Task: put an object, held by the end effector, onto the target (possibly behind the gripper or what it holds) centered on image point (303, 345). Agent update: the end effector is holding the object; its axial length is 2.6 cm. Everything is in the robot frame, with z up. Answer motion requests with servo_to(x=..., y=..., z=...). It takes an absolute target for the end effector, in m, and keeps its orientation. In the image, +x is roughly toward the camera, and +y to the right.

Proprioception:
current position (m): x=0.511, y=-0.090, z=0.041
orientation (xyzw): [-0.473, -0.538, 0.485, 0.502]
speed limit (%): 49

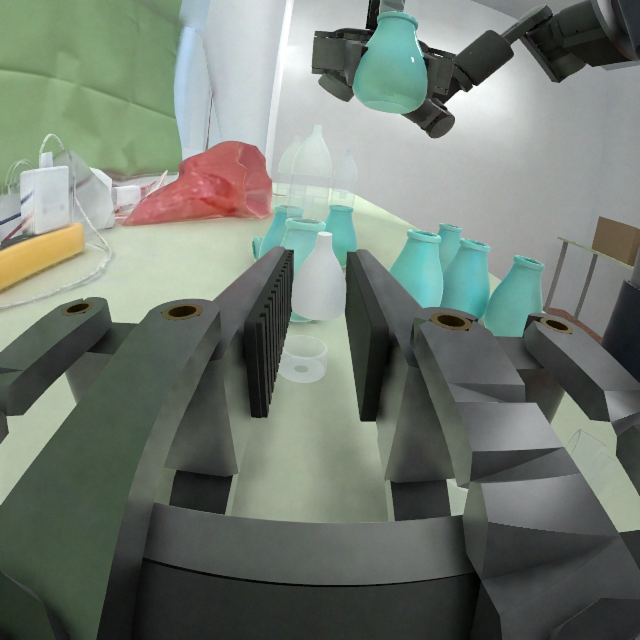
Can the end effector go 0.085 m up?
servo_to(x=0.511, y=-0.090, z=0.126)
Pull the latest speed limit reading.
49%
